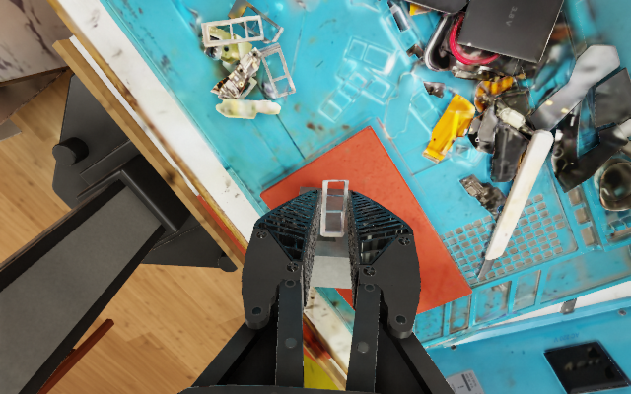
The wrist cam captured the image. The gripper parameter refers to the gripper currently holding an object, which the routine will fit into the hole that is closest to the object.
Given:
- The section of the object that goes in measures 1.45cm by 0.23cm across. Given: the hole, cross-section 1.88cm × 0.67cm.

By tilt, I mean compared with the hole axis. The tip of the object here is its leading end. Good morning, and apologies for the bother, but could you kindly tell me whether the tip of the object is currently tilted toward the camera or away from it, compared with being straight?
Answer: Toward

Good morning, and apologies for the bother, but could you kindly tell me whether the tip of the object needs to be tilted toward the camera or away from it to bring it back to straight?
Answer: Away

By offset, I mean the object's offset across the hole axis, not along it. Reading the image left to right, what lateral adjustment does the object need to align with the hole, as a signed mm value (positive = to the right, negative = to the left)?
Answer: -6.8 mm

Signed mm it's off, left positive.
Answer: -6.8 mm
